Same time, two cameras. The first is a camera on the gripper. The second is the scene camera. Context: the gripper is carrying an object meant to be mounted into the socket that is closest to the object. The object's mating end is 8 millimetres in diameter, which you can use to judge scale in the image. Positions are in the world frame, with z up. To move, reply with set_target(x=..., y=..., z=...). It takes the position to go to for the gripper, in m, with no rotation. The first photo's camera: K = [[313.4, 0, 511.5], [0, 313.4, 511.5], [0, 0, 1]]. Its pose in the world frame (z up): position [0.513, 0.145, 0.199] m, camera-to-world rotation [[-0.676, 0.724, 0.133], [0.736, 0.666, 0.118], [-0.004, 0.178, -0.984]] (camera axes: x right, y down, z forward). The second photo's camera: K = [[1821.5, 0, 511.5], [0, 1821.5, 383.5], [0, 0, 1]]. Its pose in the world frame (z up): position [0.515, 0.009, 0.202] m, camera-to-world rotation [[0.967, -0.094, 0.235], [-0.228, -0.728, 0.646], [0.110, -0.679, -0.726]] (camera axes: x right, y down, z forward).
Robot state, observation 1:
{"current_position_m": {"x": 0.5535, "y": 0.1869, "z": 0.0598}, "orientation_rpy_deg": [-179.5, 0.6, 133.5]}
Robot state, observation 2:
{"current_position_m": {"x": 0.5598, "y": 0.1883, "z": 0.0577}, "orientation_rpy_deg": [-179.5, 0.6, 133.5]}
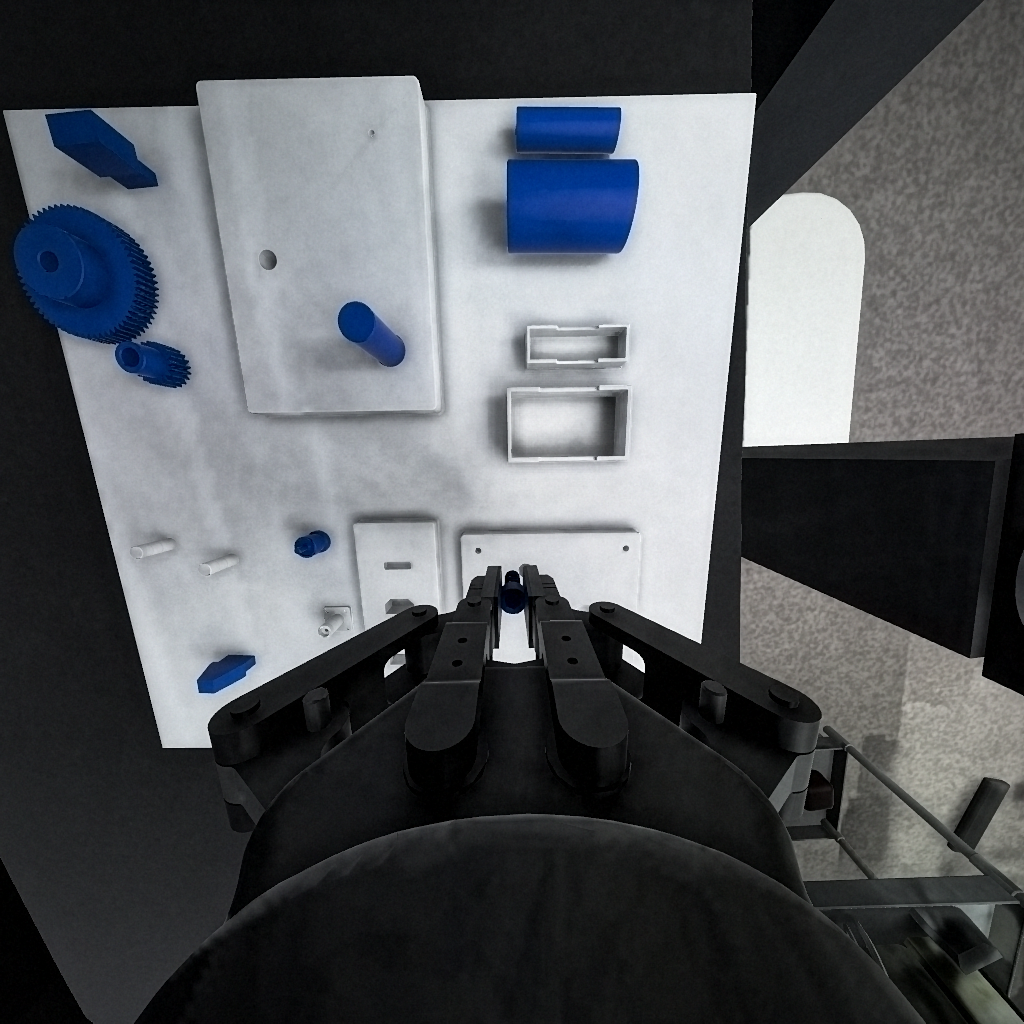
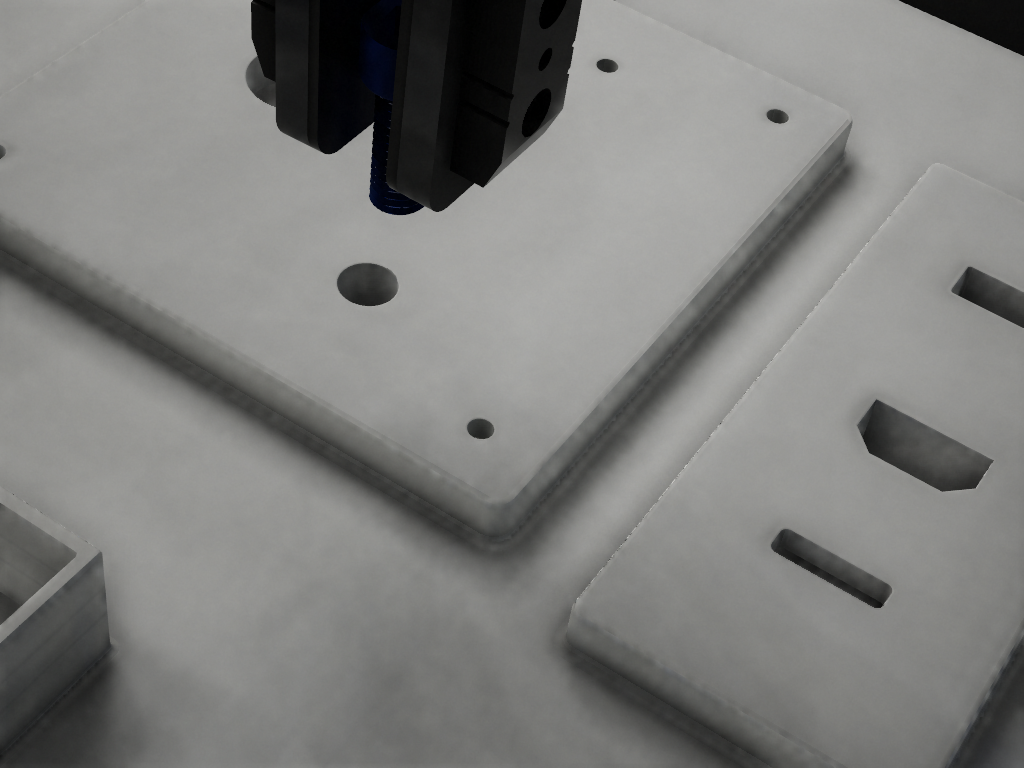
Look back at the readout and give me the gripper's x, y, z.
{"x": 0.5598, "y": 0.1883, "z": 0.0577}
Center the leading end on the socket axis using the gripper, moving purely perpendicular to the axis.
set_target(x=0.5587, y=0.1984, z=0.0577)
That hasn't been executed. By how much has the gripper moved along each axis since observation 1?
{"x": 0.0063, "y": 0.0014, "z": -0.0021}
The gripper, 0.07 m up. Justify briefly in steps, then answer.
Now at {"x": 0.5598, "y": 0.1883, "z": 0.0577}
Move by {"x": 0.0000, "y": 0.0000, "z": 0.0700}
x: 0.5598 + 0.0000 = 0.5598
y: 0.1883 + 0.0000 = 0.1883
z: 0.0577 + 0.0700 = 0.1277
=> set_target(x=0.5598, y=0.1883, z=0.1277)
